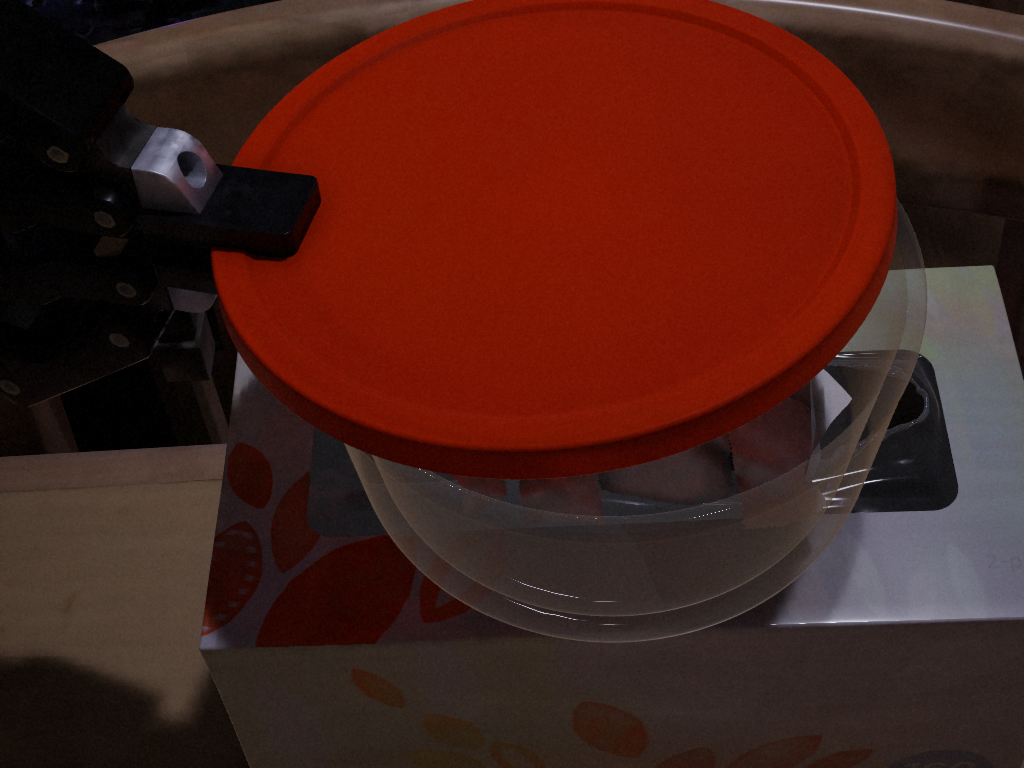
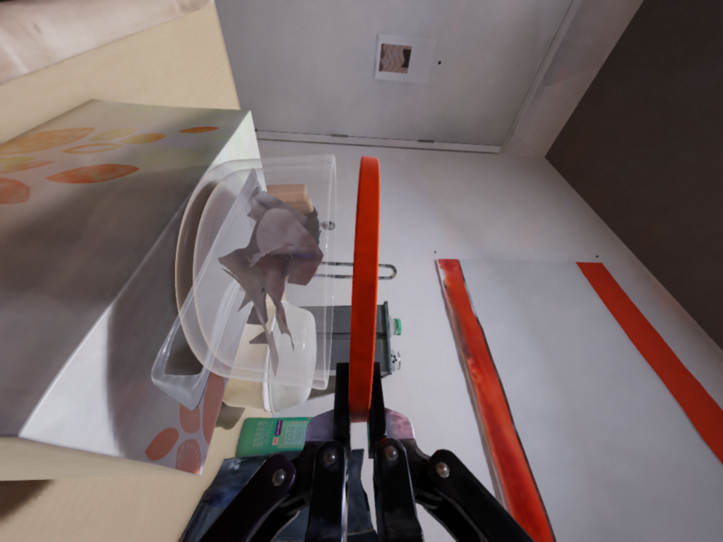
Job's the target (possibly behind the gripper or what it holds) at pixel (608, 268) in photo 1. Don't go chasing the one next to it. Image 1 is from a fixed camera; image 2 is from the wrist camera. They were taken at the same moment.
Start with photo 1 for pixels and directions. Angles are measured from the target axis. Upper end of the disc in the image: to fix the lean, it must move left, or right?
right
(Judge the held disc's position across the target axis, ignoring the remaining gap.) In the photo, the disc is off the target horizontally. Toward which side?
The left side
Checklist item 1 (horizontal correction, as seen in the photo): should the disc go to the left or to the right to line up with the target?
Right
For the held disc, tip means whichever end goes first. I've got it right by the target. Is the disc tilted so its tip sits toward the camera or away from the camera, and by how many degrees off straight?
Tip toward the camera, 3°
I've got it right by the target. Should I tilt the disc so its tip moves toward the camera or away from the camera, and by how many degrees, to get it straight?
Tip away from the camera, 3°
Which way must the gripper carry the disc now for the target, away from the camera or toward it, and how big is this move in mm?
Toward the camera, 2.3 mm.
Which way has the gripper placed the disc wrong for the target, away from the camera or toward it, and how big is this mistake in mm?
Away from the camera, 2.3 mm.
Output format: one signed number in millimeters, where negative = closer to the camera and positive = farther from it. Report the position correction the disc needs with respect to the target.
-2.3
